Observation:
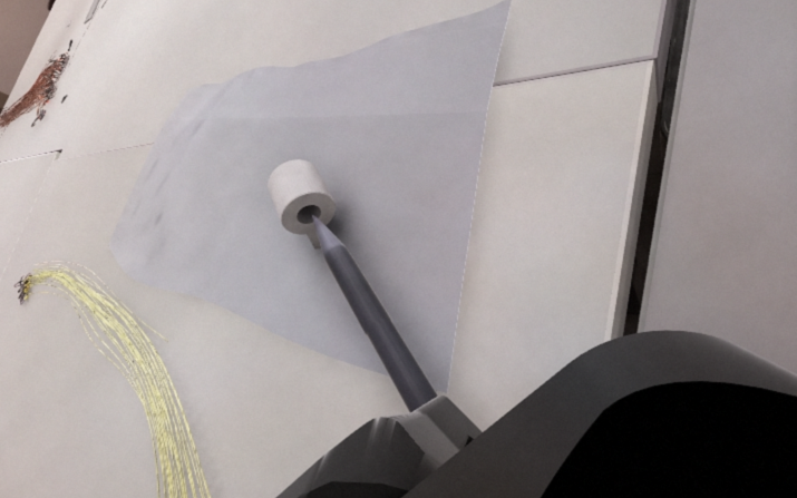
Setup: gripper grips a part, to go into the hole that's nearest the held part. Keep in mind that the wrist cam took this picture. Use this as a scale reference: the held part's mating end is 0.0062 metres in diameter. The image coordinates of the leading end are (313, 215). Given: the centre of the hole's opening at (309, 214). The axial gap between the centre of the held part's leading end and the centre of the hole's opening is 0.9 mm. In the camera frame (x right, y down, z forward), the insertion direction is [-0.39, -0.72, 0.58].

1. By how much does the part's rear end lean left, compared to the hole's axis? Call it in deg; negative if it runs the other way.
-3

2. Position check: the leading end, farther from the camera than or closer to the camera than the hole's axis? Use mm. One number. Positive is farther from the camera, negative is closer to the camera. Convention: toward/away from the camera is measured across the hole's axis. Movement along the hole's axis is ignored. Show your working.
Leading end at (313, 215), hole at (309, 214)
Gap along the axis ≈ 0.9 mm
Pushed straight in, it lands at (312, 214)
Its miss has a component of 1.3 px farther from the camera
Scale that way ≈ 1.76 px/mm
Offset = 1.3 / 1.76 = 0.7 mm
Final answer: 0.7

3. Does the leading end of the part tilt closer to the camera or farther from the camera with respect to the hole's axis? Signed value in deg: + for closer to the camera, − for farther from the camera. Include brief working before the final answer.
If it were straight, the part would be seen about 47° from end-on
It's seen about 39° from end-on
Its rear end leans 47 - 39 = 8° closer to the camera, so its leading end points farther from the camera
Final answer: -8
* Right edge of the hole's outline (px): (320, 209)
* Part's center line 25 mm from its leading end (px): (335, 254)
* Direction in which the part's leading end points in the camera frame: [-0.41, -0.61, 0.68]
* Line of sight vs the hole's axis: 46°
